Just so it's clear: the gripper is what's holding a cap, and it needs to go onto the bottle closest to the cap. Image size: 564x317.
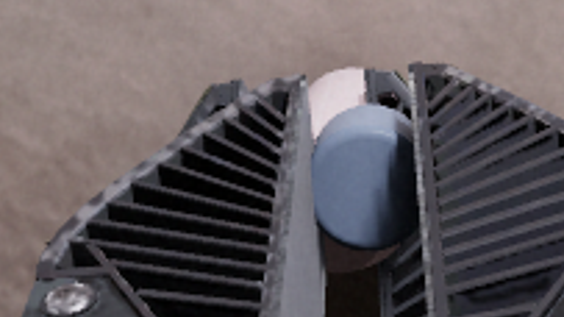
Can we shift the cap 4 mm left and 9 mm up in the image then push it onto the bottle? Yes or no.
No. That move goes the wrong way. Shift the cap 4 mm left and 9 mm down in the image. Then push it straight on.
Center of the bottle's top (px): (339, 229)
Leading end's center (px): (370, 161)
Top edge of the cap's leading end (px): (370, 102)
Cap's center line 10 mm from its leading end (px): (368, 180)
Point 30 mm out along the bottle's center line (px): (329, 304)
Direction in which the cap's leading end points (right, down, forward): [0.07, -0.02, 1.00]
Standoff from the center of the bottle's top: 1 mm
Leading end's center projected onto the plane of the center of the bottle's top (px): (370, 159)
